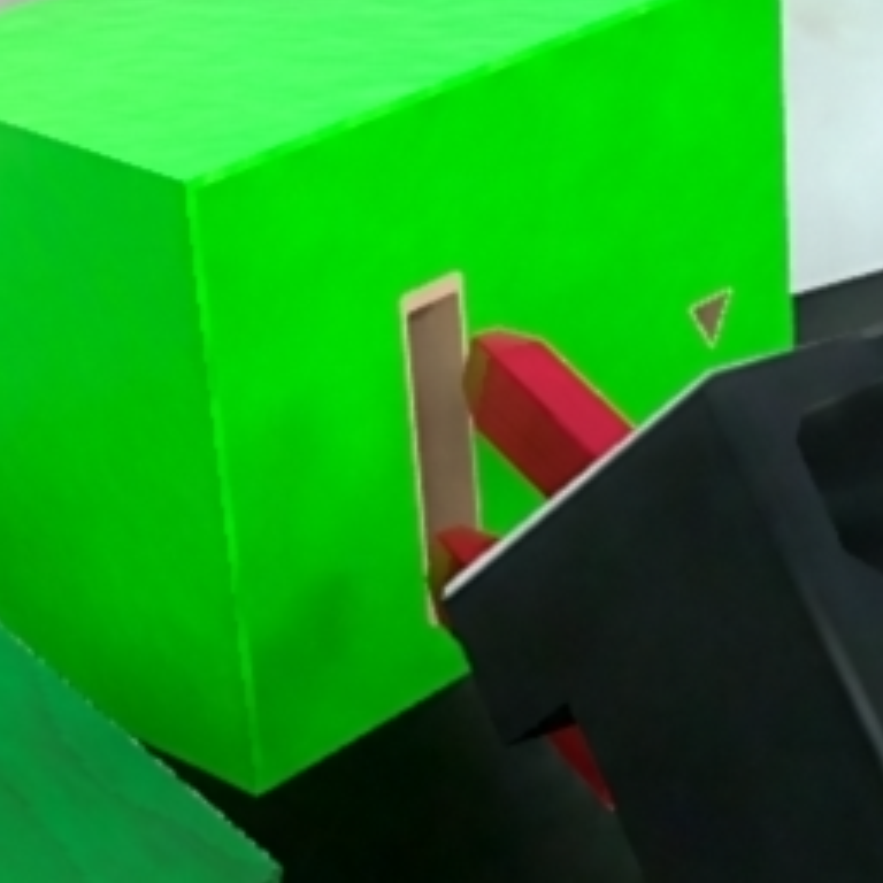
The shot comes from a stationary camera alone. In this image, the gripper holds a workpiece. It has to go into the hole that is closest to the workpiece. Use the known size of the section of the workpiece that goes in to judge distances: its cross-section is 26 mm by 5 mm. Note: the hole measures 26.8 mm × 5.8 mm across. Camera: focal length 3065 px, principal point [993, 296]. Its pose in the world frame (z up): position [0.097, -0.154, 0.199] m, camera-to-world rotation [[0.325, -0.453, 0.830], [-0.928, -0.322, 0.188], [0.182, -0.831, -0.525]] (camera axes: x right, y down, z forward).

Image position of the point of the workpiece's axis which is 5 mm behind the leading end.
[497, 492]
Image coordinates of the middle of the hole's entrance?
[445, 451]
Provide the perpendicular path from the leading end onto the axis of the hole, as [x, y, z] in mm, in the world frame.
[7.8, -4.1, -6.5]
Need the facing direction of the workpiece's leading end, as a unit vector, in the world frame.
[0.48, 0.88, 0.05]
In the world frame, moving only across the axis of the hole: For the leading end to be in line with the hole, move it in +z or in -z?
-z
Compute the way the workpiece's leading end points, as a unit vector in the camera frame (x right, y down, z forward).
[-0.65, -0.54, 0.54]
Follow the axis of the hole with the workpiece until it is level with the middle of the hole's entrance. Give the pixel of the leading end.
[358, 416]
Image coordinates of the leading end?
[460, 455]
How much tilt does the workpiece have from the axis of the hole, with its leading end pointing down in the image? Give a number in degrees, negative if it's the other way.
-19
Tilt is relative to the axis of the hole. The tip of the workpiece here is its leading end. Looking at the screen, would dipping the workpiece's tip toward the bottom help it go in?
Yes
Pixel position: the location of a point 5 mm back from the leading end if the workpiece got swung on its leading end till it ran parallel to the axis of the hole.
[507, 473]
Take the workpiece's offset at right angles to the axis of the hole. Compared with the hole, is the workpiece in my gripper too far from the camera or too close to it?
It's too close to the camera.
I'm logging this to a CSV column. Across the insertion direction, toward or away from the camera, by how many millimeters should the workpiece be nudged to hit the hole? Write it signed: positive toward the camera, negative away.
-11.0
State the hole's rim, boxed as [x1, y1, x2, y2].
[405, 289, 482, 609]
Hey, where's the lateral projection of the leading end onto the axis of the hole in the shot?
[545, 489]
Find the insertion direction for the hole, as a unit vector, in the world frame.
[0.29, 0.93, -0.23]
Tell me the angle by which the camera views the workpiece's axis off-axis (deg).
52°
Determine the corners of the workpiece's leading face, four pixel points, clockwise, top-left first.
[465, 330], [504, 319], [455, 572], [418, 584]
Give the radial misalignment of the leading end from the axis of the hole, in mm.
11.0 mm
